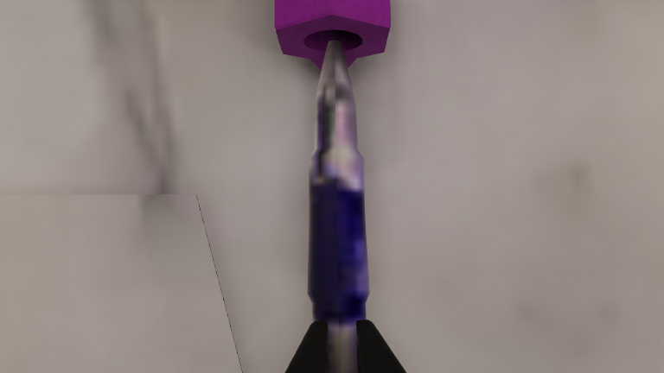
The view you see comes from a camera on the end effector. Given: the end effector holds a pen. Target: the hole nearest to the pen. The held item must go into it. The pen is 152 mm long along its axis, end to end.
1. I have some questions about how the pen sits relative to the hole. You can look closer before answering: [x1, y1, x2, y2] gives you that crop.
[260, 0, 500, 240]
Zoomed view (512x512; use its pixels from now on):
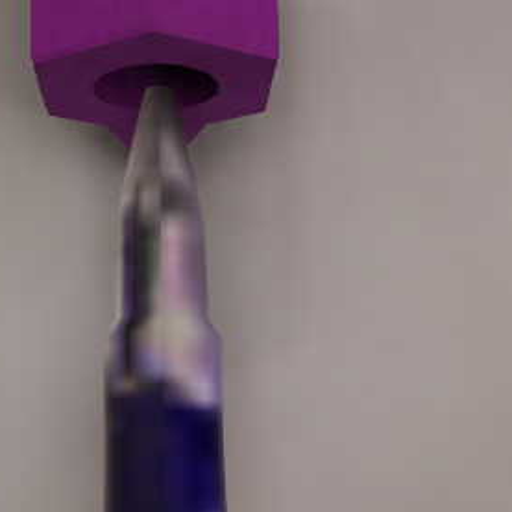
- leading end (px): (158, 89)
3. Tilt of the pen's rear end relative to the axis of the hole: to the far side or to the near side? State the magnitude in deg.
1 deg to the far side
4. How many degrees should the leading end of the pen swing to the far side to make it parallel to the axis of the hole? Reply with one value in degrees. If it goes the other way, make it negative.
1
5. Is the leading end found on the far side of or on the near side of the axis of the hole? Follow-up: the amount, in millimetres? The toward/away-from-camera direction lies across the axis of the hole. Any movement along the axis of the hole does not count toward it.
2 mm to the near side
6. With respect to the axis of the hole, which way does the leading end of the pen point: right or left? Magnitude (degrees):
1 deg left
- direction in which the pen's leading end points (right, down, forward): [-0.02, -1.00, 0.08]
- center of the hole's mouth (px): (155, 89)
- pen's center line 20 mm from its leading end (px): (162, 280)
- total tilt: 1 deg
